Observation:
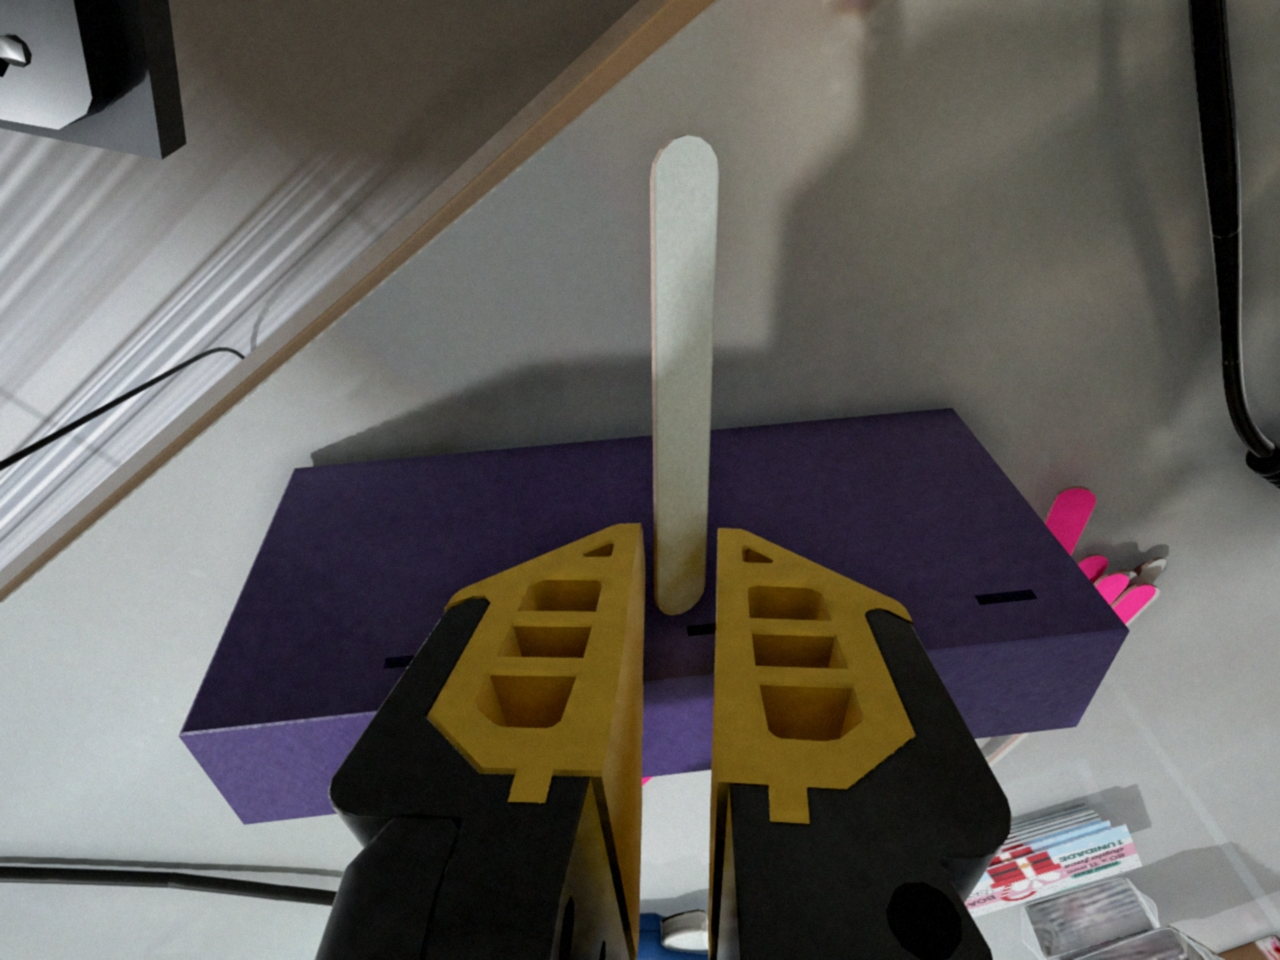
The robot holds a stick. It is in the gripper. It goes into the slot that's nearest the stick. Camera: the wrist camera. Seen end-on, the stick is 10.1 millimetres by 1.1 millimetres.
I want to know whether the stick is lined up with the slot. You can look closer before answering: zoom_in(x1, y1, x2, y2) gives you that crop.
zoom_in(590, 430, 800, 640)
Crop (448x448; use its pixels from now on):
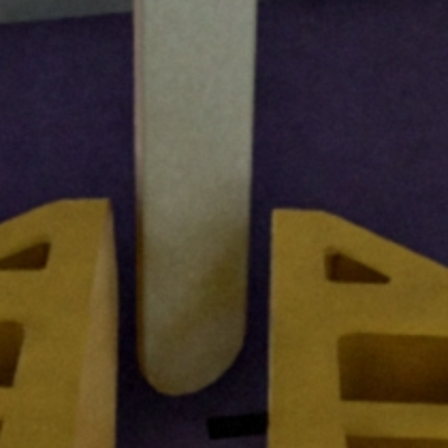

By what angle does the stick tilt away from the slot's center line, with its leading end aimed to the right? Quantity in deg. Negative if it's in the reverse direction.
-0.6

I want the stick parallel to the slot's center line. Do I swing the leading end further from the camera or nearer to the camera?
further

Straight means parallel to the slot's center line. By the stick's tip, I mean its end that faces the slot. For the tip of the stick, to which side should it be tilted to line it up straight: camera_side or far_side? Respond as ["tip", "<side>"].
["tip", "far_side"]

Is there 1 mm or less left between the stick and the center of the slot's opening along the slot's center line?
no

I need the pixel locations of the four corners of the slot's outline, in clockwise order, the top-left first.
[205, 418], [332, 404], [338, 426], [209, 439]

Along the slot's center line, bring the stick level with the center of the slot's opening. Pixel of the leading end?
[192, 418]

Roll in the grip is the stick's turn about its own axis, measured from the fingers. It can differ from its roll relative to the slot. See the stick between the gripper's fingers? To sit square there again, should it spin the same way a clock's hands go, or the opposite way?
It should spin the same way as a clock's hands, by 32.1°.

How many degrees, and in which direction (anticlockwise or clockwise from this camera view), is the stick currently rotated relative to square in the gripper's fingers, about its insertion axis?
32.1°, anticlockwise

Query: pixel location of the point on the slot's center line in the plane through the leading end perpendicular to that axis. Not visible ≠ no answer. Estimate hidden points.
[273, 392]

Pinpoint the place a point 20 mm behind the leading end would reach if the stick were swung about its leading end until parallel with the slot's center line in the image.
[190, 218]

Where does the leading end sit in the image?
[191, 388]

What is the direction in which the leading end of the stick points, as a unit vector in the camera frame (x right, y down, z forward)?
[0.02, 0.86, 0.51]

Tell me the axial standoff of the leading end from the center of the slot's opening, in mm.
3.9

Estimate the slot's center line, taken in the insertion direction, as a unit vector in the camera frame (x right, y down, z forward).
[0.04, 0.78, 0.62]

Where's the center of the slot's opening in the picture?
[272, 422]

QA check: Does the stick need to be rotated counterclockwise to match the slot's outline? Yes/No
No

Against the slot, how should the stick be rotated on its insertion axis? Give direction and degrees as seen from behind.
Clockwise 22.0°
